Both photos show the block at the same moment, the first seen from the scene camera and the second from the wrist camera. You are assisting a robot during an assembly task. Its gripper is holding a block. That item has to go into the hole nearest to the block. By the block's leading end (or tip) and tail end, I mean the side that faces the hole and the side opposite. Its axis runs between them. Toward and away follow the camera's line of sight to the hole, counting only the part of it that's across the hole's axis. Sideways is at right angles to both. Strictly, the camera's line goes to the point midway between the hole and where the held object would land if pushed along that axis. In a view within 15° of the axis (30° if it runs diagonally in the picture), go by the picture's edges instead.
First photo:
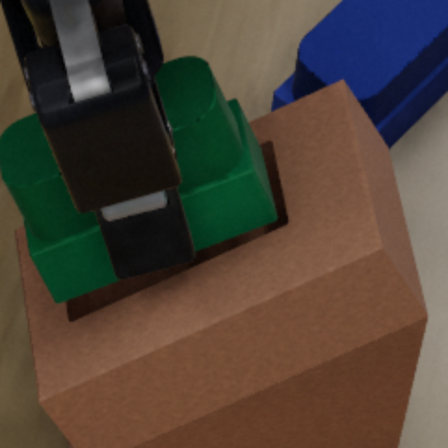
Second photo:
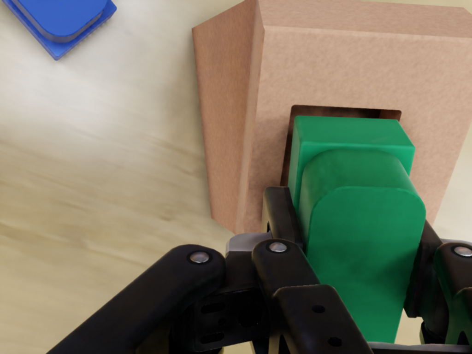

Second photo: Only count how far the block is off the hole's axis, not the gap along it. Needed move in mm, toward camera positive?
1.7 mm
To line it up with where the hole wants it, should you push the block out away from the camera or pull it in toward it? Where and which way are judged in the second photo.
Pull in
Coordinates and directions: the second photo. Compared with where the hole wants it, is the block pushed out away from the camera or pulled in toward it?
Pushed out
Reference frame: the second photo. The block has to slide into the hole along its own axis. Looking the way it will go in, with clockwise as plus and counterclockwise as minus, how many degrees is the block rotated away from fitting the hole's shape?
-2°
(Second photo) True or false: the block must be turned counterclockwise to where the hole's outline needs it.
False
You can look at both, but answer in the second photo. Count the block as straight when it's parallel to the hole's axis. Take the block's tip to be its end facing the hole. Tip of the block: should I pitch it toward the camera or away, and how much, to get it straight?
Toward, 7°
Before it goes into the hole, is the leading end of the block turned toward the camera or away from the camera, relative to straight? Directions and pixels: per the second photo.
away
